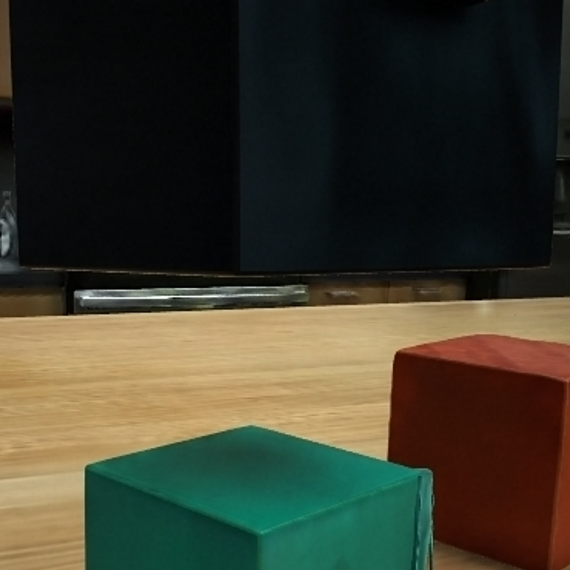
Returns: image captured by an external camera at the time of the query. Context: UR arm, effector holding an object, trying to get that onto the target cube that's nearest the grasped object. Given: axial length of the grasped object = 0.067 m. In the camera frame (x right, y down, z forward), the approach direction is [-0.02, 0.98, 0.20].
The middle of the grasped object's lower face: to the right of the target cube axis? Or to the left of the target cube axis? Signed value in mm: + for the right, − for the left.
2
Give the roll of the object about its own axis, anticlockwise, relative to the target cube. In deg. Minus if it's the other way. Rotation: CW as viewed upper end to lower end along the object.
-8
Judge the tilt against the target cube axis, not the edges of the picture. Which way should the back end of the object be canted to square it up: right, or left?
It should be canted right.
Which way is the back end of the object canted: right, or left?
It's canted left.
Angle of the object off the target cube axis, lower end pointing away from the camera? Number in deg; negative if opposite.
-4
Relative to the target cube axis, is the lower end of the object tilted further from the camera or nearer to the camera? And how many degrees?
4° nearer
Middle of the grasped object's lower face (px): (272, 268)
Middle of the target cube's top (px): (257, 466)
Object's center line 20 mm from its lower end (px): (273, 151)
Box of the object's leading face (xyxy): [17, 263, 553, 278]
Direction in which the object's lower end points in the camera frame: [0.01, 0.99, 0.14]
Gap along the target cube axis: 35 mm
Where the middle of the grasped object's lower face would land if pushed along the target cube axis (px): (266, 463)
